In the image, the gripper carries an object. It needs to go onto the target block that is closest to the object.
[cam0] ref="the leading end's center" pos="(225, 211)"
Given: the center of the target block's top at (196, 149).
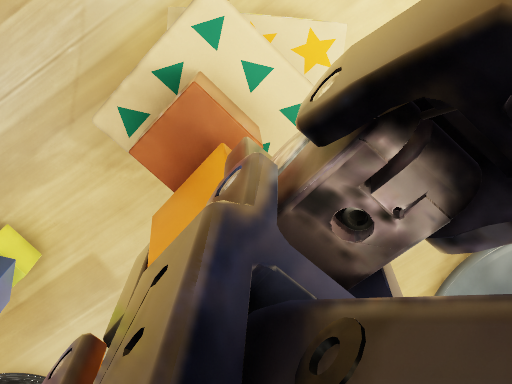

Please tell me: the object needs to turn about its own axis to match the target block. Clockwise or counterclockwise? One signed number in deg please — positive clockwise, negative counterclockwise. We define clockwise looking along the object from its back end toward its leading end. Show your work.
Across its leading end, its midline runs from (190, 246) to (260, 174)
Matched to the target block, that would run from (190, 246) to (261, 175)
So it's rolled about 1° counterclockwise
Answer: 1

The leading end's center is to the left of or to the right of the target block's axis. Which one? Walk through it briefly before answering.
Leading end at (225, 211), target block at (196, 149)
Gap along the axis ≈ 12.3 mm
Pushed straight on, it lands at (225, 195)
Its miss has a component of 35.4 px right
Scale that way ≈ 3.82 px/mm
Offset = 35.4 / 3.82 = 9.3 mm
Answer: right

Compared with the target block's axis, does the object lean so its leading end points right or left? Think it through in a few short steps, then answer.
Leading end at (225, 211)
10 mm back along its center line: (228, 229)
If it were straight, that would be at (224, 226)
The difference has a component of 4.5 px right
At about 4.38 px/mm, that's 4.5 / 4.38 = 1.0 mm
Its back end leans asin(1.0 / 10) = 6° that way, so its leading end points left
Answer: left

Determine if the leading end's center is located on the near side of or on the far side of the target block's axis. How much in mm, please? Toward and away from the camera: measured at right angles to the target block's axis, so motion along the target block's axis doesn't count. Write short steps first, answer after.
Leading end at (225, 211), target block at (196, 149)
Gap along the axis ≈ 12.3 mm
Pushed straight on, it lands at (225, 195)
Its miss has a component of 40.8 px to the far side
Scale that way ≈ 3.64 px/mm
Offset = 40.8 / 3.64 = 11.2 mm
Answer: 11.2 mm to the far side

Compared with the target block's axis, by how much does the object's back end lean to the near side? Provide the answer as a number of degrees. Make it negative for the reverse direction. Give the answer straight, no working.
-3

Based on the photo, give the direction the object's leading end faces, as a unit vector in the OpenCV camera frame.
[-0.13, -0.38, 0.92]

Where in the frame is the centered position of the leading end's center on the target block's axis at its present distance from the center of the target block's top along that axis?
(192, 162)
